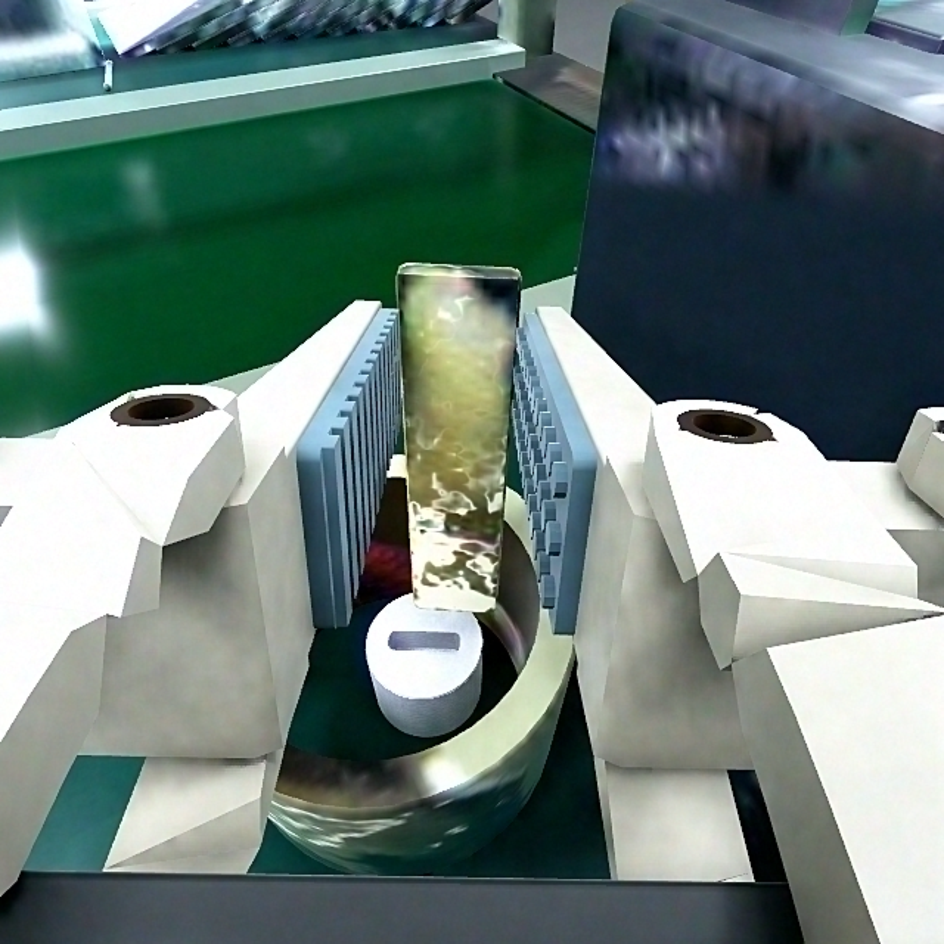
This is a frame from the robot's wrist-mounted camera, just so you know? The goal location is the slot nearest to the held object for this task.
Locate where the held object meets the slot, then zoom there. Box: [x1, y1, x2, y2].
[220, 220, 740, 740]
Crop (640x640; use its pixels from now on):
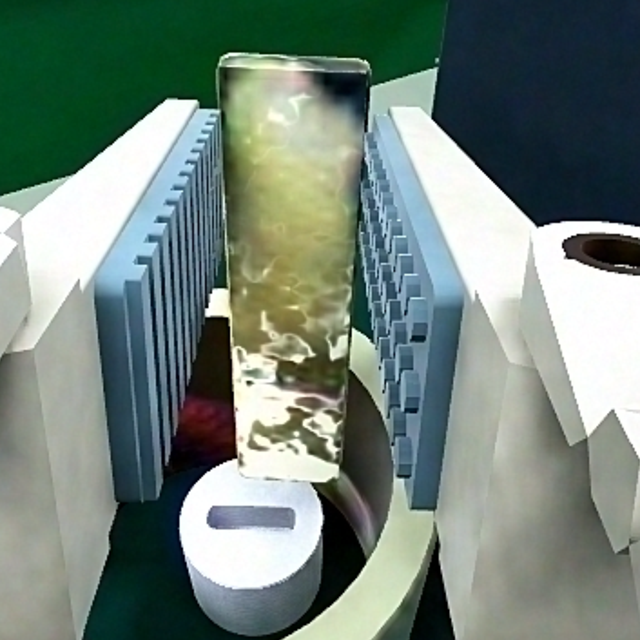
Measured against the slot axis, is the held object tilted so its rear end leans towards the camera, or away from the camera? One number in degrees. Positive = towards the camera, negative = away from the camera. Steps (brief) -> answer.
If it were straight, the held object would be seen about 30° from end-on
It's seen about 38° from end-on
Its rear end leans 38 - 30 = 8° away from the camera, so its bottom points towards the camera
Answer: -8
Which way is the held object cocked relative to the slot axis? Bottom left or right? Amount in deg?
2° left
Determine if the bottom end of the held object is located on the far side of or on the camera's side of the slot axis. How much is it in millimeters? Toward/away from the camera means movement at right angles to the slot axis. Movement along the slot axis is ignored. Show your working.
Bottom at (289, 474), slot at (251, 518)
Gap along the axis ≈ 31.3 mm
Pushed straight in, it lands at (291, 547)
Its miss has a component of 32.7 px towards the camera
Scale that way ≈ 4.15 px/mm
Offset = 32.7 / 4.15 = 7.9 mm
Answer: 7.9 mm to the camera's side
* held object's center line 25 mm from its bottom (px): (290, 380)
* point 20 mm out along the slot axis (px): (246, 472)
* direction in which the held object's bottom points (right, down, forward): [-0.02, 0.77, 0.64]
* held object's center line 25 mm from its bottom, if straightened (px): (287, 396)
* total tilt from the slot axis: 8°
